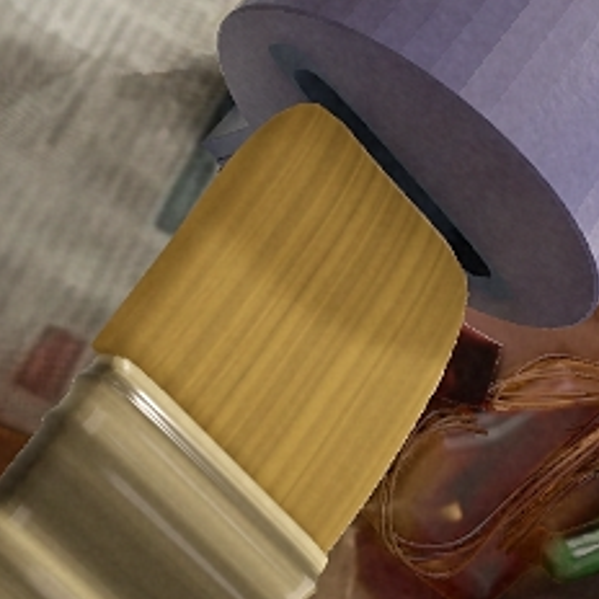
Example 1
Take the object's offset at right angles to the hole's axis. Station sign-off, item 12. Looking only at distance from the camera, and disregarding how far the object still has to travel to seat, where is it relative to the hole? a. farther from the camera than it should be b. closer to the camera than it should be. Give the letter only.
b
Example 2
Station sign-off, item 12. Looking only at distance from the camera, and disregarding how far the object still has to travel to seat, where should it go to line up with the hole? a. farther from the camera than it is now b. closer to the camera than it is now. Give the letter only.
a
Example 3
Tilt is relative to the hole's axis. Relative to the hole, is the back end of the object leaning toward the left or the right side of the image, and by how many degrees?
Toward the right side, 2 degrees
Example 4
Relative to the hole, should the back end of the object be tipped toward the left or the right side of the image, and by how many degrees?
Toward the left side, 2 degrees
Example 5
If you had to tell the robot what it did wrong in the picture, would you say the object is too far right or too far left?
I'd say it's too far right.
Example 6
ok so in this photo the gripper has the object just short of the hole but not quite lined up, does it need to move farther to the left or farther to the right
farther to the left
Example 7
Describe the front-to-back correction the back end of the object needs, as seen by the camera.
Leaning away from the camera
